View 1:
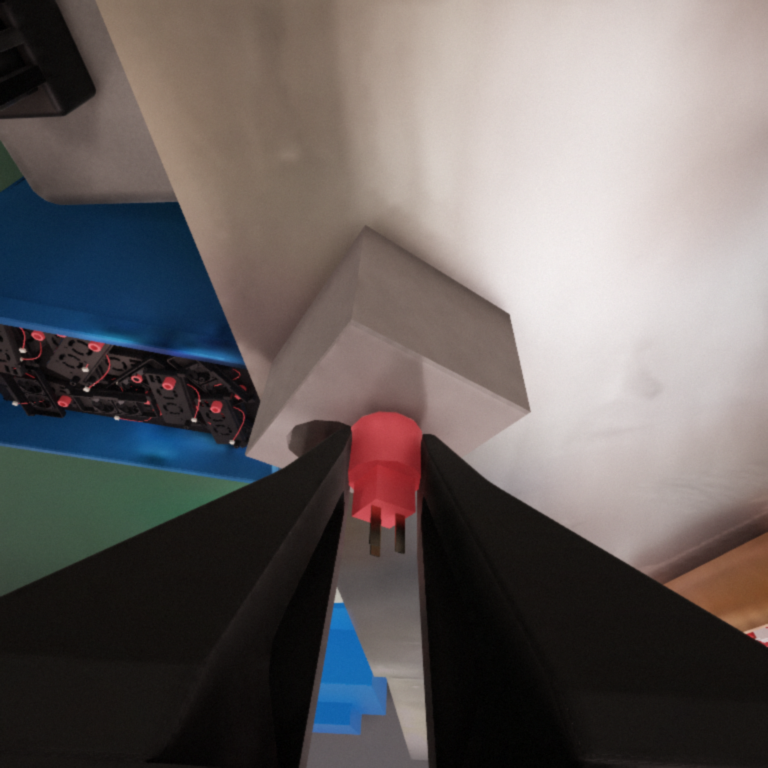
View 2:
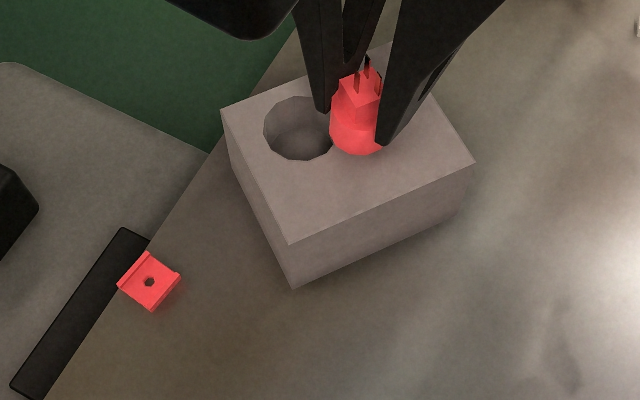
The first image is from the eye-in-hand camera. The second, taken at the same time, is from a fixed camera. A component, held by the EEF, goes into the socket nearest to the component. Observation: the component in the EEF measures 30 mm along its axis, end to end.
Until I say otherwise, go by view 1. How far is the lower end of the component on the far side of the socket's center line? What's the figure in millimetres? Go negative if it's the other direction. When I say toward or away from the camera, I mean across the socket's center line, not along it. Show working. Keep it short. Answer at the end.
View 1: leading end at [386, 431], socket at [328, 445]
View 2: leading end at [359, 130], socket at [301, 127]
Let g be the gap along the axis, d the offset away from view 1's camera, and s the offset to the right in view 1
s ≈ 13.9 mm
In view 1 it looks -5.2 mm out along the axis: 0.84 g + 0.55 d - 0.04 s = -5.2
In view 2 it looks -1.4 mm out along the axis: 0.53 g - 0.66 d - 0.54 s = -1.4
Solving: g = 0.3 mm, d = -9.0 mm
Final answer: -9.0

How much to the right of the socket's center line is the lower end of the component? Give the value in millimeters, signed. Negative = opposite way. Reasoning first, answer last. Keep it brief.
Leading end at [386, 431], socket at [328, 445]
Gap along the axis ≈ 0.4 mm
Pushed straight in, it lands at [386, 430]
Its miss has a component of 55.6 px right
Scale that way ≈ 3.99 px/mm
Offset = 55.6 / 3.99 = 13.9 mm
Final answer: +13.9
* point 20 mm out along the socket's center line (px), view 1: [317, 519]
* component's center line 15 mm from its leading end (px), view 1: [384, 486]
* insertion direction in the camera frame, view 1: [0.05, -0.75, 0.66]
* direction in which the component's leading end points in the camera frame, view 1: [0.03, -0.74, 0.67]
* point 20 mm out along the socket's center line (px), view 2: [299, 87]
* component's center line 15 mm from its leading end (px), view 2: [362, 101]
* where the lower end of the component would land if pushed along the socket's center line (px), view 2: [359, 131]
